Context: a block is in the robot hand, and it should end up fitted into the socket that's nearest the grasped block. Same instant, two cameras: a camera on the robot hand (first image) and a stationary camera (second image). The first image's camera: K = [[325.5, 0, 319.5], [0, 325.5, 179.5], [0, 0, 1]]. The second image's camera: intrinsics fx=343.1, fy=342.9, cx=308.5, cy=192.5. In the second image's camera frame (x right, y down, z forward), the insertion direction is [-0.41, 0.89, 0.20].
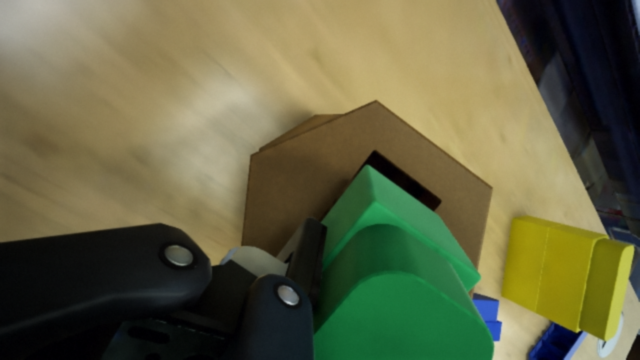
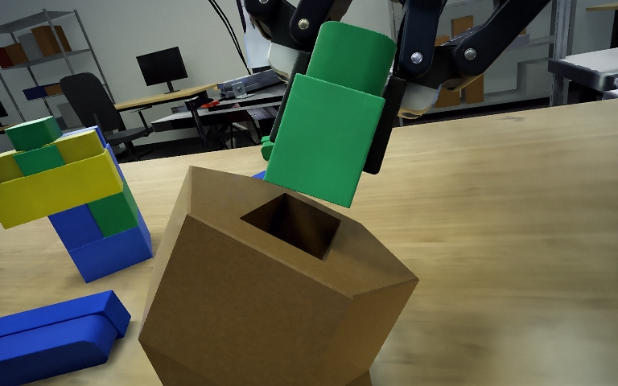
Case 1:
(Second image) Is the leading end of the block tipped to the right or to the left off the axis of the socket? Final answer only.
right
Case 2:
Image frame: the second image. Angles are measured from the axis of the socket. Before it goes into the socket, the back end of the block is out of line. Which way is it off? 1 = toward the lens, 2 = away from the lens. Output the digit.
2
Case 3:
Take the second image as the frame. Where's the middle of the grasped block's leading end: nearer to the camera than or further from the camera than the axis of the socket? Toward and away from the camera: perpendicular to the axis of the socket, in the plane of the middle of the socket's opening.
further
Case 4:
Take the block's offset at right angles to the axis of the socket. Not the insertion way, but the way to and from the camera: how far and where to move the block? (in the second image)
5 mm closer to the camera
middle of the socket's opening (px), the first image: (356, 238)
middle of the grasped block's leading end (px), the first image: (347, 257)
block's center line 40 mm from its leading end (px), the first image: (345, 338)
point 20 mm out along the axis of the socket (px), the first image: (354, 254)
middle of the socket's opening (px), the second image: (300, 219)
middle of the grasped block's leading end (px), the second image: (314, 191)
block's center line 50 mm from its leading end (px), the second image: (351, 77)
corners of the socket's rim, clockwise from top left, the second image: (238, 218), (285, 192), (341, 220), (325, 262)
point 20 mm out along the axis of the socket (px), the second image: (320, 177)
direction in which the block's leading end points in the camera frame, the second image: [-0.30, 0.95, 0.07]
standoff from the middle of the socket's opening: 13 mm
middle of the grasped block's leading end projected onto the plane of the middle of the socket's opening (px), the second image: (302, 217)
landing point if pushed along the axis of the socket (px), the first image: (349, 247)
